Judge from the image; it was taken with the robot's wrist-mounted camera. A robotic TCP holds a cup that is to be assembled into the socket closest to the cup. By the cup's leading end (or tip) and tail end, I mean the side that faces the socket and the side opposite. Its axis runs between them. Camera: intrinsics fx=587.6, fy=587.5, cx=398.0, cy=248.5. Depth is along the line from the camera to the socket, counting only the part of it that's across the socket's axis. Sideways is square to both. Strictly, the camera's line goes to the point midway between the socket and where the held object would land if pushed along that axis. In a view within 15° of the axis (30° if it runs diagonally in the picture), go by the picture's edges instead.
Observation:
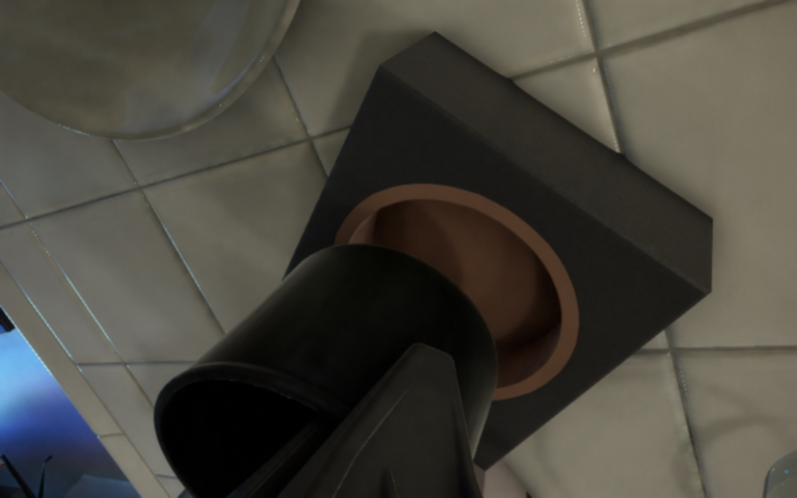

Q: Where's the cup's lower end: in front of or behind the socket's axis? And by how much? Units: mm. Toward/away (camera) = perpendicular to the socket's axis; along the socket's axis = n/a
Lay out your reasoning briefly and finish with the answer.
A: Leading end at [390, 334], socket at [444, 302]
Gap along the axis ≈ 15.9 mm
Pushed straight in, it lands at [411, 305]
Its miss has a component of 21.0 px away from the viewer
Scale that way ≈ 2.22 px/mm
Offset = 21.0 / 2.22 = 9.5 mm
So: Behind, 9.5 mm
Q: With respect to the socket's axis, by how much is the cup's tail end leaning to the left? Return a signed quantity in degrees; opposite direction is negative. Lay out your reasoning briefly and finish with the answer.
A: Leading end at [390, 334]
30 mm back along its center line: [346, 402]
If it were straight, that would be at [344, 401]
The difference has a component of 2.4 px to the right
At about 3.66 px/mm, that's 2.4 / 3.66 = 0.7 mm
Its tail end leans asin(0.7 / 30) = 1° that way, so its leading end points to the left
So: -1
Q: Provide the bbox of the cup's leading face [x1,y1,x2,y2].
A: [297, 241, 496, 414]
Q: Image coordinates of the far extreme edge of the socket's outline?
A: [402, 364]
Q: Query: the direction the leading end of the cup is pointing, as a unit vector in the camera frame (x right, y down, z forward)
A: [0.39, -0.51, 0.76]
